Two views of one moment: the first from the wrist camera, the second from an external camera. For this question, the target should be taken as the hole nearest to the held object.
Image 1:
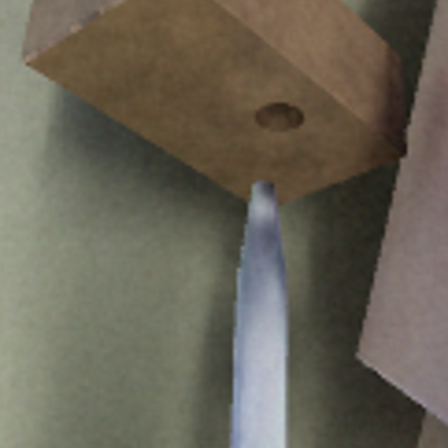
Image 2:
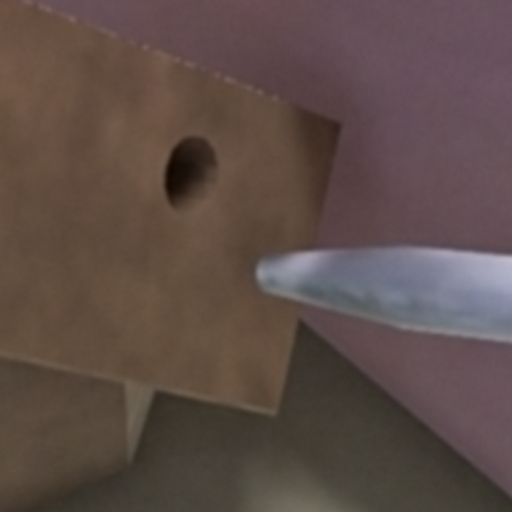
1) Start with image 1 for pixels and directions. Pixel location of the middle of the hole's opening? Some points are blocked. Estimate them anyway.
(279, 117)
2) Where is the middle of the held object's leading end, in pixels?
(263, 187)
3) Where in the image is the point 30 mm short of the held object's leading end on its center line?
(262, 375)
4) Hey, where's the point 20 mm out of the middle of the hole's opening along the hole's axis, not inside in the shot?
(277, 242)
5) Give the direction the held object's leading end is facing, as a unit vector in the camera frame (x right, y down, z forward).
[0.00, -0.91, 0.42]
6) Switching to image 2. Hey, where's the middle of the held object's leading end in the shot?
(269, 273)
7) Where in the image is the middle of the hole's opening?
(191, 175)
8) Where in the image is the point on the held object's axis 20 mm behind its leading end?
(451, 289)
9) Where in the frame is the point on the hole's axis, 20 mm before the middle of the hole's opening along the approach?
(376, 206)
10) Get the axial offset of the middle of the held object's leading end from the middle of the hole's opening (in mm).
6.6 mm
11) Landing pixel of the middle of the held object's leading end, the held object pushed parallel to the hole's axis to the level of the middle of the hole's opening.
(211, 262)
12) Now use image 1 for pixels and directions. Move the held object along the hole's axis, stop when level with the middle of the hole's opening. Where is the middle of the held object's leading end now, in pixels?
(264, 149)
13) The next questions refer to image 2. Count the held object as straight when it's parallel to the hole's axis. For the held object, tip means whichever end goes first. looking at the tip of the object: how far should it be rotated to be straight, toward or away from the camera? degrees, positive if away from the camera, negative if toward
-4°
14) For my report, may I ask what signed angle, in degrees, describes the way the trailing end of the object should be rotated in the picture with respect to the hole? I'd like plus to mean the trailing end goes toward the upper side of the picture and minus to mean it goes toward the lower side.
-4°
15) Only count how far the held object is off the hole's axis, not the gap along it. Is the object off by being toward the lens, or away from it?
Away from the lens, 4.3 mm.
